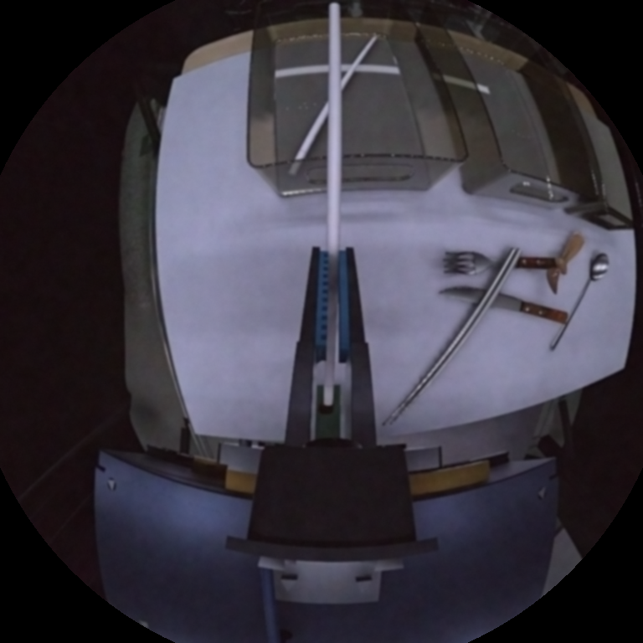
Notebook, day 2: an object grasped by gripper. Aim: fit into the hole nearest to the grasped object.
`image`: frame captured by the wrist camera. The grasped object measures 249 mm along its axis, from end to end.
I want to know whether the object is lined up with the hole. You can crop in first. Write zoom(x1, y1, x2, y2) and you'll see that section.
zoom(290, 350, 390, 450)
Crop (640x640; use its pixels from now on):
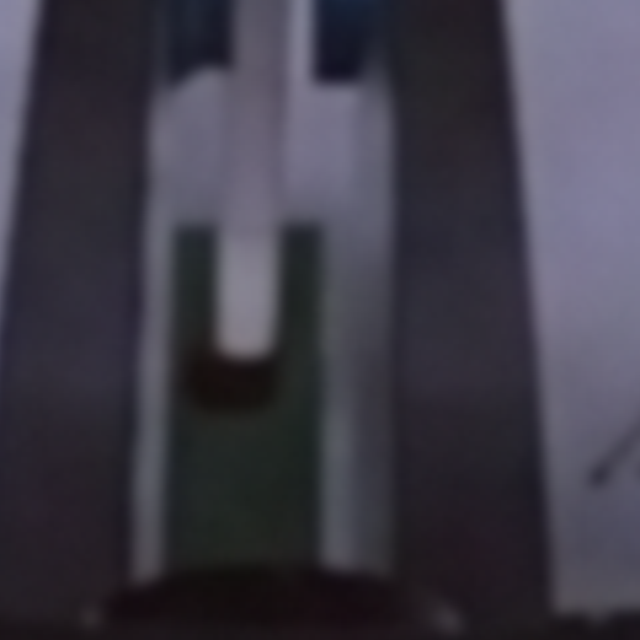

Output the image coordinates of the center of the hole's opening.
(232, 372)

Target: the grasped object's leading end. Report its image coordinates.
(245, 335)

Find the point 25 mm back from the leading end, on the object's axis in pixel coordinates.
(250, 218)

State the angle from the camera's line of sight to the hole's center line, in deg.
34.2°

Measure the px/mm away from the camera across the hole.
6.5

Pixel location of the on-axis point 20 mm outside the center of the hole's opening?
(221, 277)

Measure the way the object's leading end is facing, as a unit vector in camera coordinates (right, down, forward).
[0.00, 0.79, 0.62]

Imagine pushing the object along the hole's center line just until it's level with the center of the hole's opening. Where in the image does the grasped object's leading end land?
(246, 342)

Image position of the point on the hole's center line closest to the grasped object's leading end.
(231, 365)

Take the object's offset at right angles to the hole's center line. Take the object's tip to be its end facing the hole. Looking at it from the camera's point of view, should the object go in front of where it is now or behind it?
front

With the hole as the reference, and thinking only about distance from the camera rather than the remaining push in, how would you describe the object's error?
Further from the camera than the target

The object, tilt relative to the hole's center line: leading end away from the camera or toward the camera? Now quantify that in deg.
away, 2.9°

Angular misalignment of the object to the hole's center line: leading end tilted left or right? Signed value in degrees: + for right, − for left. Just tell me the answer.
-4.3

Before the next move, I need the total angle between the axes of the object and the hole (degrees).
5.2°
